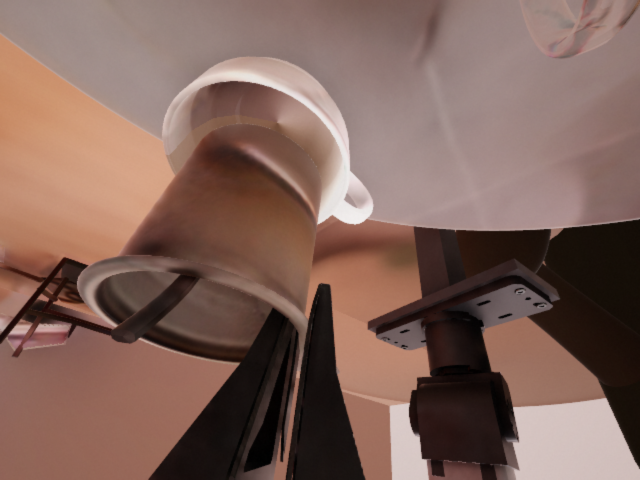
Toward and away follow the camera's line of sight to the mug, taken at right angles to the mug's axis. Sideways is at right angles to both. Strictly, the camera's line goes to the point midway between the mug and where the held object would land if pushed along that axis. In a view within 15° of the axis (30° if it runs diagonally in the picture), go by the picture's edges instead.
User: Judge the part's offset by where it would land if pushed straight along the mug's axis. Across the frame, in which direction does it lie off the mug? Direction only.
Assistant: right
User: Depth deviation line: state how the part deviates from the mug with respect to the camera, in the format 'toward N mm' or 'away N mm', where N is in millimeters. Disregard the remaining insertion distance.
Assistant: away 4 mm
